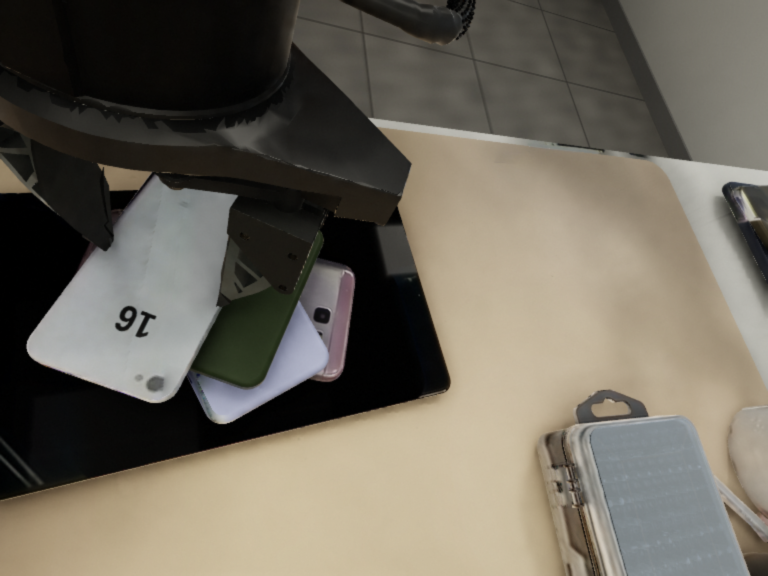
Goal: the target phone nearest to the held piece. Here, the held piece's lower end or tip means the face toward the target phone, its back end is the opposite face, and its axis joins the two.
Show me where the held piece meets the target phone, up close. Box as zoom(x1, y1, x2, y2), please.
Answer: zoom(0, 70, 450, 520)
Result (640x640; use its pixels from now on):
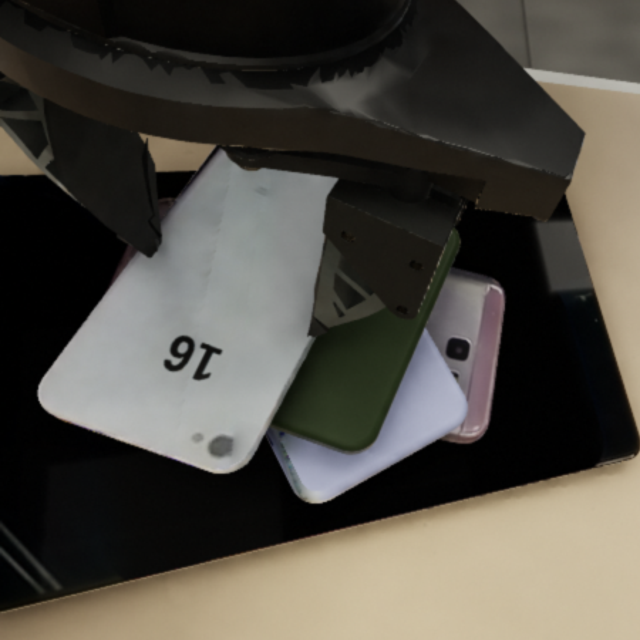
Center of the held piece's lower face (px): (238, 288)
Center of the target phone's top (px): (335, 295)
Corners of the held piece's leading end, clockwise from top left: (238, 130), (389, 198), (238, 482), (34, 410)
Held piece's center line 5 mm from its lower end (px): (236, 282)
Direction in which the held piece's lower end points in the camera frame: [-0.32, 0.37, 0.87]
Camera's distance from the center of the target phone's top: 22.9 cm
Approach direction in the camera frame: [-0.32, 0.39, 0.86]
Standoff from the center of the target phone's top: 3.0 mm
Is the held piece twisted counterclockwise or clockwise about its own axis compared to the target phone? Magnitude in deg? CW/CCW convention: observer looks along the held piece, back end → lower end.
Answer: 0 degrees
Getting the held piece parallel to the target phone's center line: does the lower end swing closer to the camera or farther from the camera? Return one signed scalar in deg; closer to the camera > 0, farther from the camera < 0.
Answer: 1
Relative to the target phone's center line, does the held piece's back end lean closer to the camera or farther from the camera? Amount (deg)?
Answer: 1 degree closer
